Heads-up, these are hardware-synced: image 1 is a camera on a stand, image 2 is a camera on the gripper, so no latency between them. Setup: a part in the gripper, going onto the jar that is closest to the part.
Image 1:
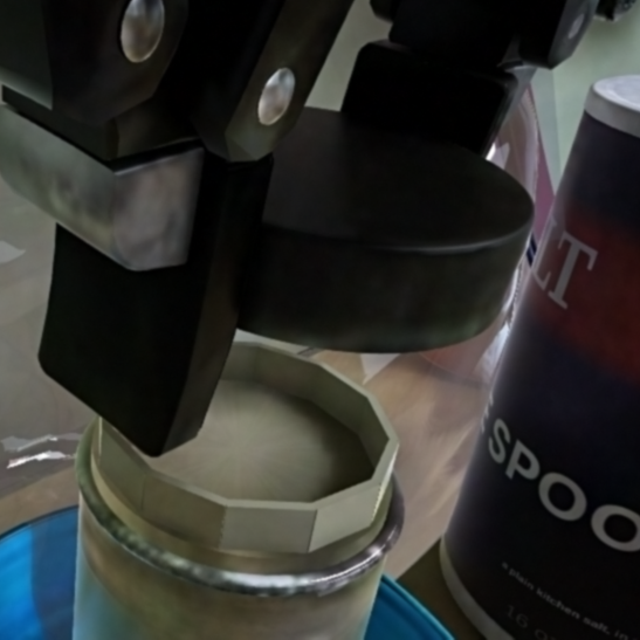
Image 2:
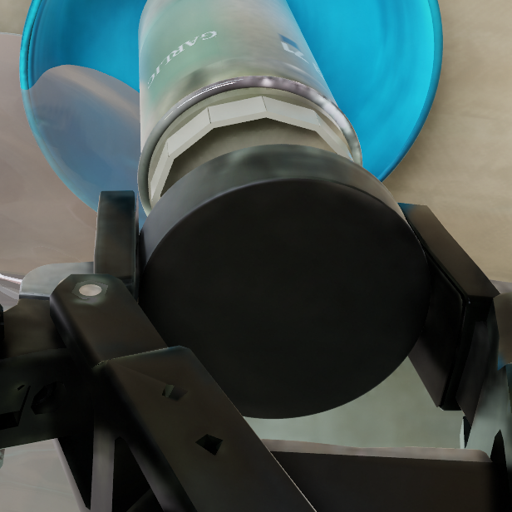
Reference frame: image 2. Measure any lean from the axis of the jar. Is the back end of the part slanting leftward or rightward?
It slants rightward.
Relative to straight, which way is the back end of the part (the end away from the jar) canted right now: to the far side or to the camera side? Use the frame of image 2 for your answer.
Camera side
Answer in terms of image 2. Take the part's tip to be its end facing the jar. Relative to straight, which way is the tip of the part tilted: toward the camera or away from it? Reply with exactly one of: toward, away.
away
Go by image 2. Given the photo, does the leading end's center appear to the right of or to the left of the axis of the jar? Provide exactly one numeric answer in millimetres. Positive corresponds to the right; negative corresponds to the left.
-0.1
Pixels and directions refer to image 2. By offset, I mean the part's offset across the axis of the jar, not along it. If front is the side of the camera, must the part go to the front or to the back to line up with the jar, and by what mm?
To the back, 3.9 mm.
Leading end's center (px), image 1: (300, 248)
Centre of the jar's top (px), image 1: (244, 411)
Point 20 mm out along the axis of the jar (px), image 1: (263, 290)
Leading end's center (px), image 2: (270, 267)
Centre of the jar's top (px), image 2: (255, 204)
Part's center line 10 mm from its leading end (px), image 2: (280, 299)
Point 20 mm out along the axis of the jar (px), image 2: (268, 260)
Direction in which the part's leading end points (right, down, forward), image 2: [0.03, -0.41, 0.91]
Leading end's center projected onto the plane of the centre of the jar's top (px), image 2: (251, 189)
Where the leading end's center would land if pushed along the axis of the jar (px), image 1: (269, 418)
